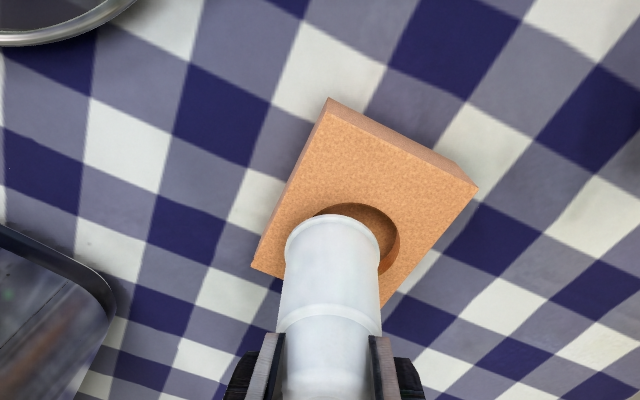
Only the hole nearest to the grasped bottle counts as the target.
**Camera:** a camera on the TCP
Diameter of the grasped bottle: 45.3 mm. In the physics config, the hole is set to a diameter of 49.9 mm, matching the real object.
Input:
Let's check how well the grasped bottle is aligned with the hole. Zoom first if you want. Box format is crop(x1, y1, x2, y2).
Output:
crop(230, 120, 510, 400)
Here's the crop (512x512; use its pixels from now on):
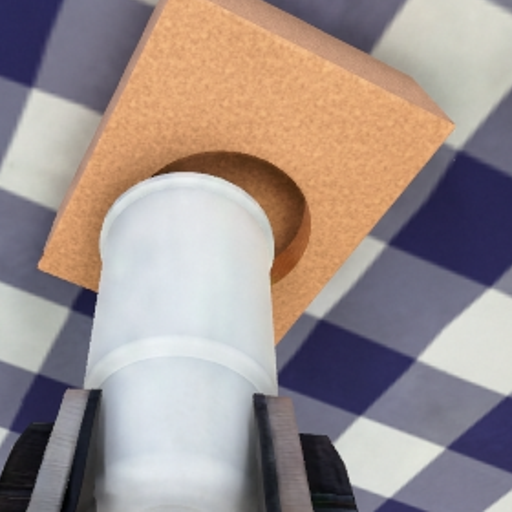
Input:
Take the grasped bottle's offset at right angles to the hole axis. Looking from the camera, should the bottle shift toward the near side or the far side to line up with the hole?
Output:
Far side
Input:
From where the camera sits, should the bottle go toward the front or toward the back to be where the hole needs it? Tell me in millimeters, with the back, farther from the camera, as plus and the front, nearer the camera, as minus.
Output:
+1.0 mm
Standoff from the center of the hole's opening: 7.3 mm
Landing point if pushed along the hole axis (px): (186, 228)
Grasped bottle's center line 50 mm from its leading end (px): (179, 411)
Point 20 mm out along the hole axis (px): (221, 279)
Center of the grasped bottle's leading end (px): (186, 244)
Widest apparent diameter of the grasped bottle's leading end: 172 px
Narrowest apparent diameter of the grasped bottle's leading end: 137 px
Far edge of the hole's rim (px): (219, 299)
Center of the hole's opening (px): (218, 230)
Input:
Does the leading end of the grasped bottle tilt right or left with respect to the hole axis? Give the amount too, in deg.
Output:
Right, 1°
